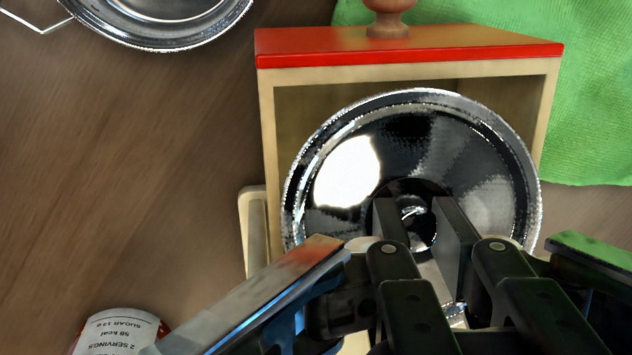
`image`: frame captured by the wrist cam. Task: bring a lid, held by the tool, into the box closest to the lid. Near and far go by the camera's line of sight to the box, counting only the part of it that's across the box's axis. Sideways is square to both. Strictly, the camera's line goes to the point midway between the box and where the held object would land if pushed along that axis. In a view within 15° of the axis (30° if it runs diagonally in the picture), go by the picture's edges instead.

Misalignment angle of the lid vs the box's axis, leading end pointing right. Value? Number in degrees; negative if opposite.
+1
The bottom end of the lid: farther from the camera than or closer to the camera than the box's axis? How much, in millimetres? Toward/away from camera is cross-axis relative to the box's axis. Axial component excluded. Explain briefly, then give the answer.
Leading end at (409,219), box at (404,215)
Gap along the axis ≈ 14.4 mm
Pushed straight in, it lands at (398,201)
Its miss has a component of 14.8 px closer to the camera
Scale that way ≈ 2.03 px/mm
Offset = 14.8 / 2.03 = 7.3 mm
So: Closer, 7.3 mm
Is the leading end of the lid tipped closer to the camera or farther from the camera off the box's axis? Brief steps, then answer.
If it were straight, the lid would be seen about 35° from end-on
It's seen about 22° from end-on
Its tail end leans 35 - 22 = 13° closer to the camera, so its leading end points farther from the camera
So: Farther
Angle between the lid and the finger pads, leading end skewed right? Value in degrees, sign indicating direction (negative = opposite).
0
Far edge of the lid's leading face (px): (459,302)
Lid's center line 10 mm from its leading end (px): (414,228)
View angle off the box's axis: 34 degrees
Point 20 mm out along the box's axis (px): (419,241)
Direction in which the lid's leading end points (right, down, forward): [0.00, -0.30, 0.96]
